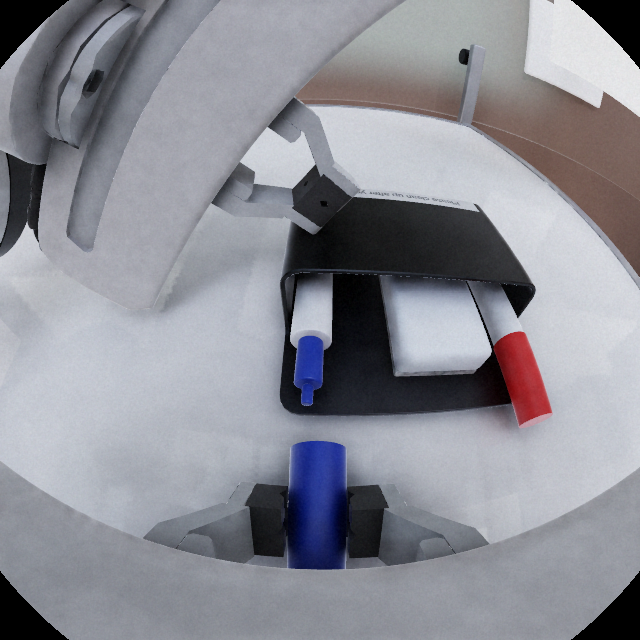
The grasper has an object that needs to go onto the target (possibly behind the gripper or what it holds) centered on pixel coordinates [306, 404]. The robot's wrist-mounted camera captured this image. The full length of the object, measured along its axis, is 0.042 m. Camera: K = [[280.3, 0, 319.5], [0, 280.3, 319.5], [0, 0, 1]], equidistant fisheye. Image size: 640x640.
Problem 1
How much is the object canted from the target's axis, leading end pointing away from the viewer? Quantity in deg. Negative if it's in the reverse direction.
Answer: 7

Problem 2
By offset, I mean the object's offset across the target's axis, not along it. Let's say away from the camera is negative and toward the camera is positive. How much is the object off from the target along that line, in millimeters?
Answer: +2 mm

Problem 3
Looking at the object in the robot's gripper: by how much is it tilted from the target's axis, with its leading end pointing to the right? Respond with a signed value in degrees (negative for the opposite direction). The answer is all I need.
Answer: 0
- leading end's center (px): (318, 450)
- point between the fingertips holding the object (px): (317, 502)
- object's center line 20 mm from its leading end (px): (317, 507)
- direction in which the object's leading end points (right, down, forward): [0.01, -0.70, 0.71]
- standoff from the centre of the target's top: 18 mm
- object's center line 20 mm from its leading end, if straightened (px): (316, 508)
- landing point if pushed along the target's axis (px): (319, 402)
